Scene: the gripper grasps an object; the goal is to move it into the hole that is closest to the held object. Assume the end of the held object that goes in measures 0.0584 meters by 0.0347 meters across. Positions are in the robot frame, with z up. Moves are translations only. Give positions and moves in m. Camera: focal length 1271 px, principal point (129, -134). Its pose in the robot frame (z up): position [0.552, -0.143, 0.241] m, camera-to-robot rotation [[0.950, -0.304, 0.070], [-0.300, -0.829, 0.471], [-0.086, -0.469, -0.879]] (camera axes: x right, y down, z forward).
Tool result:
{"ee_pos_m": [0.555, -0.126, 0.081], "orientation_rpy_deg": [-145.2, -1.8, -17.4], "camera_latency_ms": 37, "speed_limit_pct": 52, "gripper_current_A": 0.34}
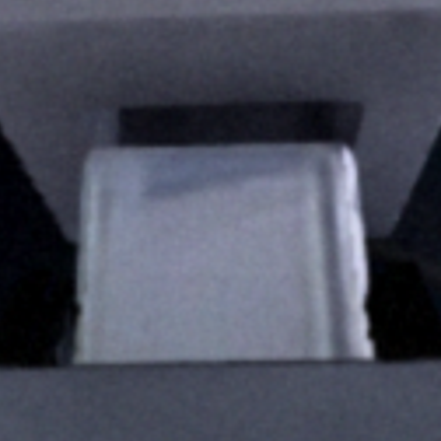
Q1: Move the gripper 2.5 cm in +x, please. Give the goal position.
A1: [0.580, -0.126, 0.081]
